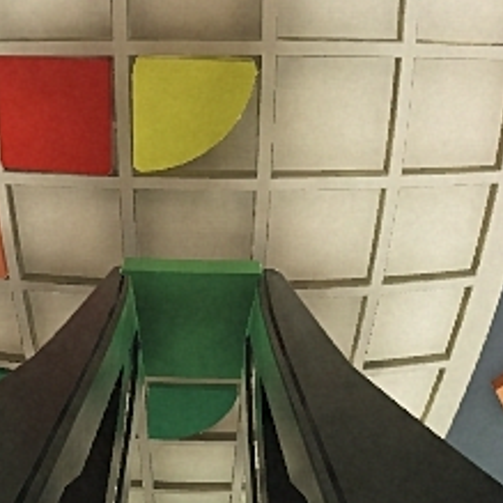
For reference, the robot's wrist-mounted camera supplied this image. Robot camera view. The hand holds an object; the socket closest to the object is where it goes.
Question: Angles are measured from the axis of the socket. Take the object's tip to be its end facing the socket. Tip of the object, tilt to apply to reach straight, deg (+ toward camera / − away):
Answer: 4°
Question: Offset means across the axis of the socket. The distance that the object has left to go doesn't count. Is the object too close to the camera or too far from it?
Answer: Too far
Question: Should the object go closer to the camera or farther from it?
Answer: Closer
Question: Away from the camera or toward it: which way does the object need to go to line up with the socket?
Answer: toward
